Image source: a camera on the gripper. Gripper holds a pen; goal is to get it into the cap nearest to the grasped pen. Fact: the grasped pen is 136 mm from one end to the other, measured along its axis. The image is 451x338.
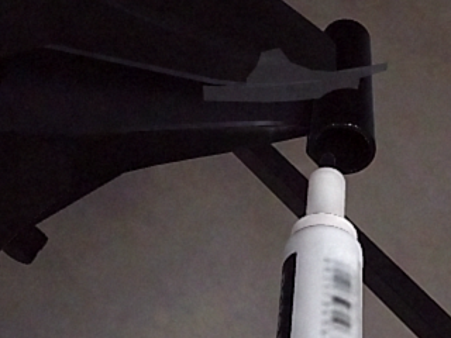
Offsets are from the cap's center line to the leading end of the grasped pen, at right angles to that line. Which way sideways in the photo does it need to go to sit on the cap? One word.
right
